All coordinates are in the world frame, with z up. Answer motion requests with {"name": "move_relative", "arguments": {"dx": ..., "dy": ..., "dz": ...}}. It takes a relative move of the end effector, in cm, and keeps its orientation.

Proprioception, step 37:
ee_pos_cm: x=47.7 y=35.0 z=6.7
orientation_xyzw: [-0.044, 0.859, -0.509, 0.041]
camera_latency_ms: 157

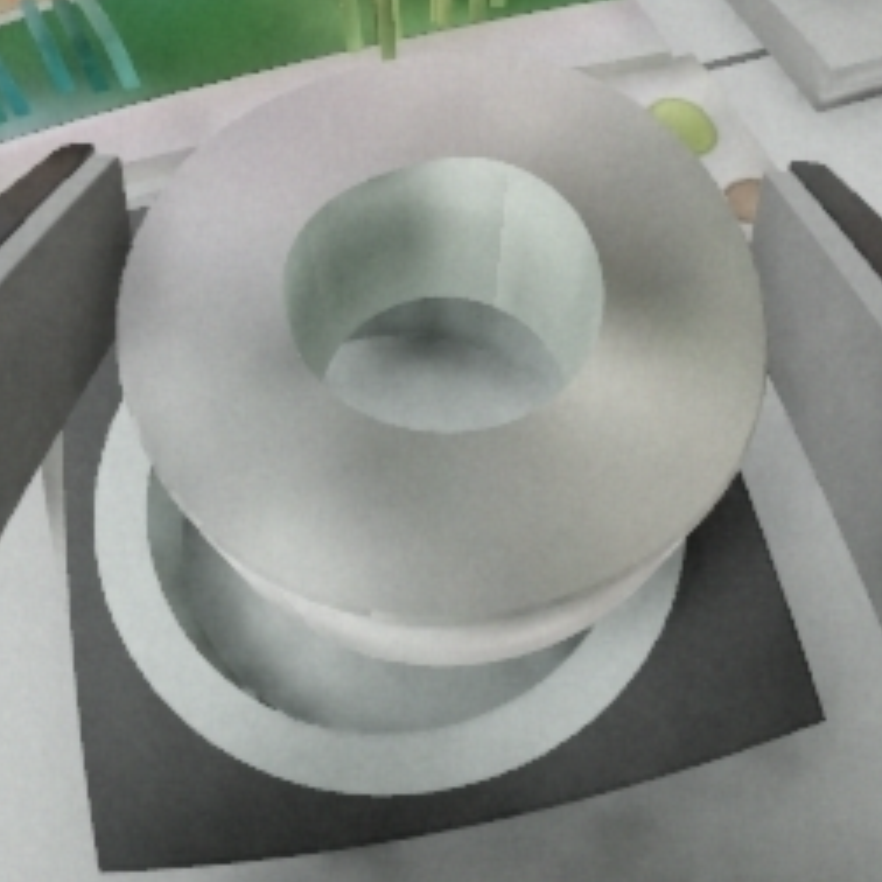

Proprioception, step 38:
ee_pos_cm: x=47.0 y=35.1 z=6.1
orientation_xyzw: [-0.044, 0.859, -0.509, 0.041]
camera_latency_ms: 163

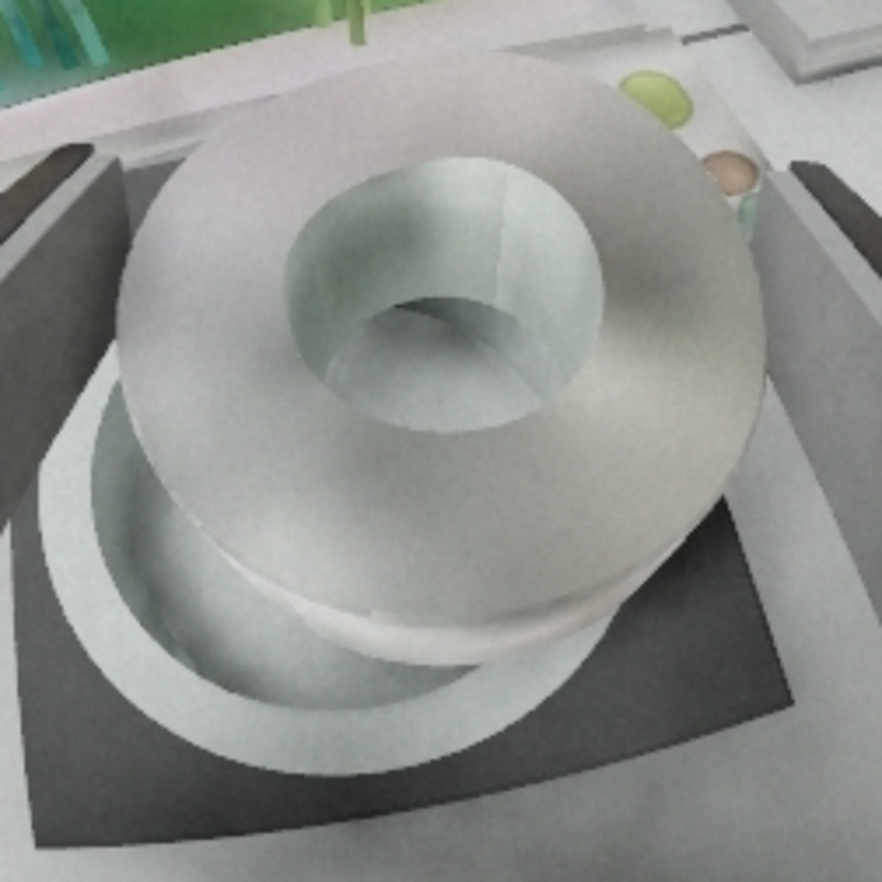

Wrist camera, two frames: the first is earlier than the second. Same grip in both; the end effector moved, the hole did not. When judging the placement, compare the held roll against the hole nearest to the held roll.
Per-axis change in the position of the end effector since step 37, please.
x=-0.7 y=0.1 z=-0.6
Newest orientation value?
[-0.044, 0.859, -0.509, 0.041]
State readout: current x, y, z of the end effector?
x=47.0 y=35.1 z=6.1
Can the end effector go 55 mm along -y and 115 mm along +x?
{"name": "move_relative", "arguments": {"dx": 11.5, "dy": -5.5, "dz": 0.0}}
